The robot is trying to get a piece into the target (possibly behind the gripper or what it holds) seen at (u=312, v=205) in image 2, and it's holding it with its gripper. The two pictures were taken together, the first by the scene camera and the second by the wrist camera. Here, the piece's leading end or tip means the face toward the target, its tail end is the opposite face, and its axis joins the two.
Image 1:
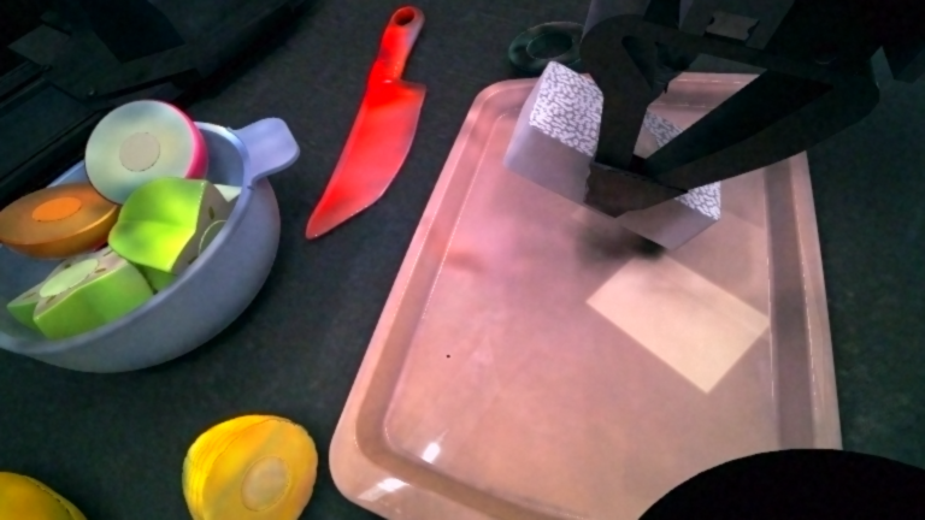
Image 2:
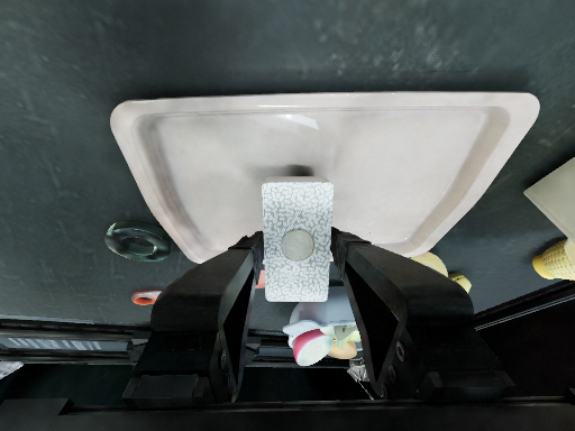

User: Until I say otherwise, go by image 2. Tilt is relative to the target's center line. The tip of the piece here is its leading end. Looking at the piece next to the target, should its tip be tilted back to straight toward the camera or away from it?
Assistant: Its tip should be tilted back toward the camera.

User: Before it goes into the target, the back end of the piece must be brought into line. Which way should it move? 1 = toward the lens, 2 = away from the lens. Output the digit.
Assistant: 2

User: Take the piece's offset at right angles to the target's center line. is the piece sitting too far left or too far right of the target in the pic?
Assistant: too far left

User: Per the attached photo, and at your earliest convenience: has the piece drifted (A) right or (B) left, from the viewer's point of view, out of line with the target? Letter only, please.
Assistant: B

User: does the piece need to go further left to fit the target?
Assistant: no

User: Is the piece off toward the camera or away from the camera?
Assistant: toward the camera

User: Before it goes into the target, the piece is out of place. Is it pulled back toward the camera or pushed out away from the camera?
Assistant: Pulled back
